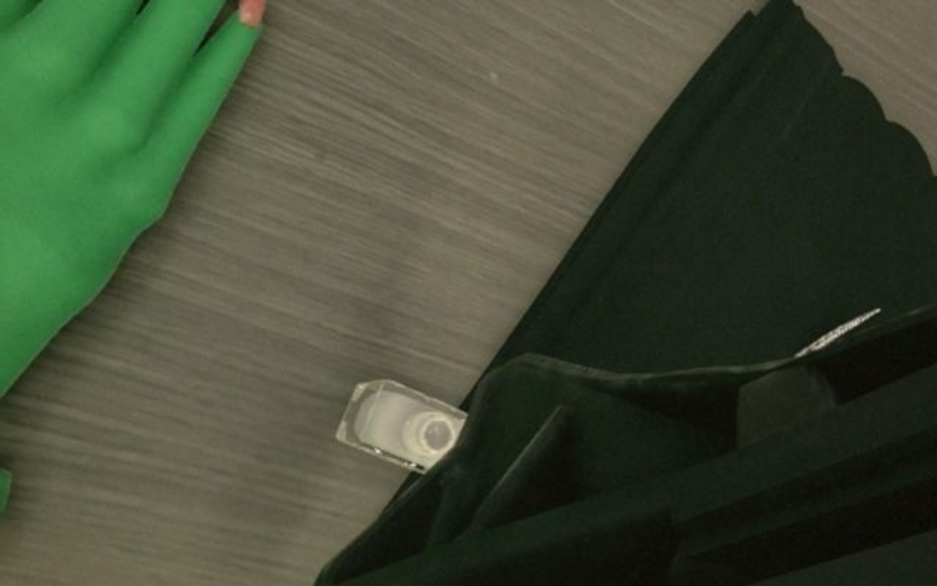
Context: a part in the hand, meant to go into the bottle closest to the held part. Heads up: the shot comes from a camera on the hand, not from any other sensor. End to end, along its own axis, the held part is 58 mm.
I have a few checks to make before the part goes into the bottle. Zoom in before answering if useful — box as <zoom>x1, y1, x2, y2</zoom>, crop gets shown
<zoom>380, 330, 530, 480</zoom>
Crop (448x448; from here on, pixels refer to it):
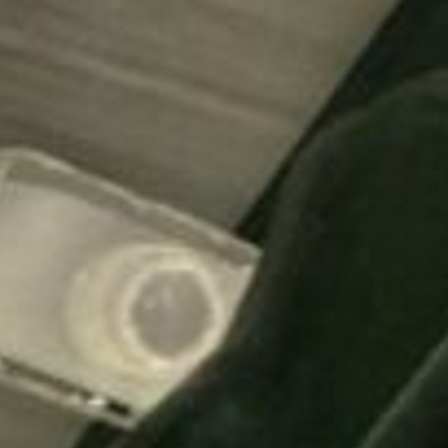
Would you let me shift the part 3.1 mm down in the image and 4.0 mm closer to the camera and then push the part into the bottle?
Not yet. Tilt the part's rear end 10° closer to the camera, pivoting on its leading end. Then make that move, and slide it straight in.
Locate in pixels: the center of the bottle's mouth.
(172, 313)
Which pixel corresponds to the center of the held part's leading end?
(225, 283)
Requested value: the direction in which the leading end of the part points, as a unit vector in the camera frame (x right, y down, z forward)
[-0.55, 0.09, 0.83]
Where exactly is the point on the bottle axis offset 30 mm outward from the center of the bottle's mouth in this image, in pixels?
(312, 332)
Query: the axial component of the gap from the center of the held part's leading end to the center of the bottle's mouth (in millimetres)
1.5 mm
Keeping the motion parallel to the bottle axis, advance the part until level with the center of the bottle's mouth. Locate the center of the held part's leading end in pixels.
(218, 282)
